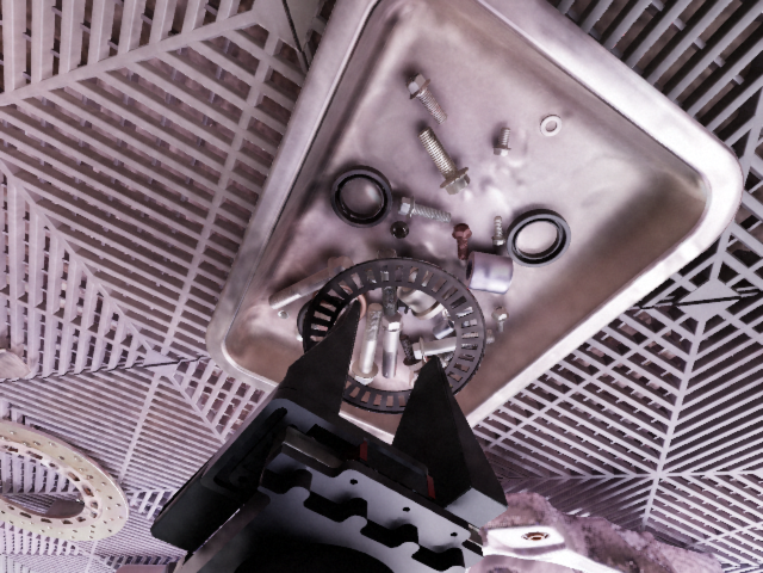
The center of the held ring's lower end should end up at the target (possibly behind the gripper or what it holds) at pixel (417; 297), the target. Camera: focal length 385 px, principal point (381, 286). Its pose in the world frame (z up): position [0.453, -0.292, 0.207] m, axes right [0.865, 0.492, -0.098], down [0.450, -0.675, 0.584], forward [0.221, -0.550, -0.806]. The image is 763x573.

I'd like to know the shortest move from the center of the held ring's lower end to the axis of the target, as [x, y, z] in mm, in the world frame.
[3.7, 15.9, 0.0]
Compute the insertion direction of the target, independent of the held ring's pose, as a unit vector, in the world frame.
[0.00, 0.00, -1.00]
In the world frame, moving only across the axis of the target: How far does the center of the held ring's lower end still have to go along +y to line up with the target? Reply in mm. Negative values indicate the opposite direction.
16
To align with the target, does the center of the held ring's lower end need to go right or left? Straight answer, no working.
right
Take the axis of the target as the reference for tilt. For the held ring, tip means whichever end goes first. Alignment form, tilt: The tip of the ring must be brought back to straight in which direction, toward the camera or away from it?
The tip must be brought back 11° toward the camera.
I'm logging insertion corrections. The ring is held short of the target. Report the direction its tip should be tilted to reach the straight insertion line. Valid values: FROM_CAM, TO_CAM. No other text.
TO_CAM
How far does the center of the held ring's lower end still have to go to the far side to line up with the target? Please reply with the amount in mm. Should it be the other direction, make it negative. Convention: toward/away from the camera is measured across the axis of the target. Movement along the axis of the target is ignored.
-12
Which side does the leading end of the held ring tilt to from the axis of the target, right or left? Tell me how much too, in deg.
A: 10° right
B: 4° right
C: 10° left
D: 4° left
D
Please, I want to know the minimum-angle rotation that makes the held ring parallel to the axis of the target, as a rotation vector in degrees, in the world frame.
[12, 1, 0]
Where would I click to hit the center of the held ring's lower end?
(393, 341)
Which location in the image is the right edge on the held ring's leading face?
(484, 345)
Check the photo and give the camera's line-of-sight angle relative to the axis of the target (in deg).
37
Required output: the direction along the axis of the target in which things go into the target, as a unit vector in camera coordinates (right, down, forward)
[0.10, -0.58, 0.81]
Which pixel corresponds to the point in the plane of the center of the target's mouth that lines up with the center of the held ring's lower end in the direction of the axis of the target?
(396, 313)
